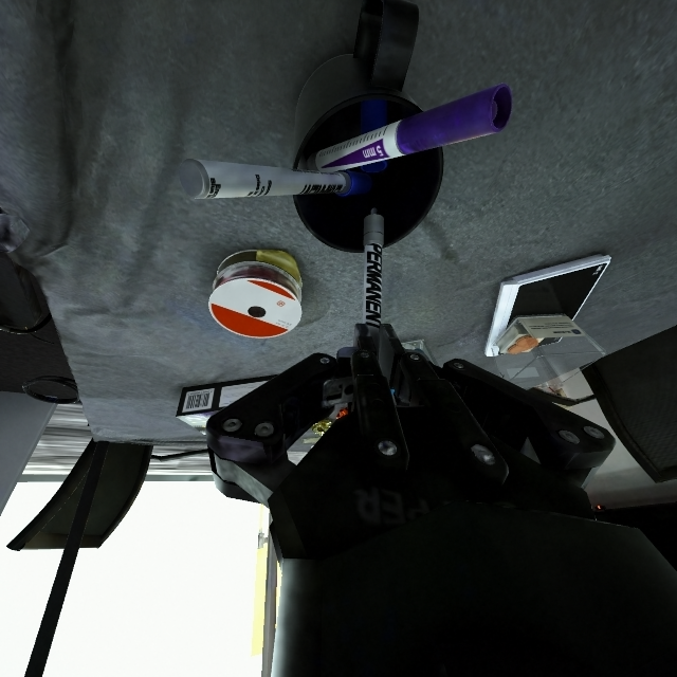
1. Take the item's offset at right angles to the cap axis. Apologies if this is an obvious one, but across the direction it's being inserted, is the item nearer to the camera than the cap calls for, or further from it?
further
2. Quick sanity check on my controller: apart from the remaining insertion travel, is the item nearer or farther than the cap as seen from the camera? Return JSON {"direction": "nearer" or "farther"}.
{"direction": "farther"}
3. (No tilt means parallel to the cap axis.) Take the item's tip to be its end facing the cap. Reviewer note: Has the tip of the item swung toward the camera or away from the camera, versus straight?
The tip has swung 12° away from the camera.
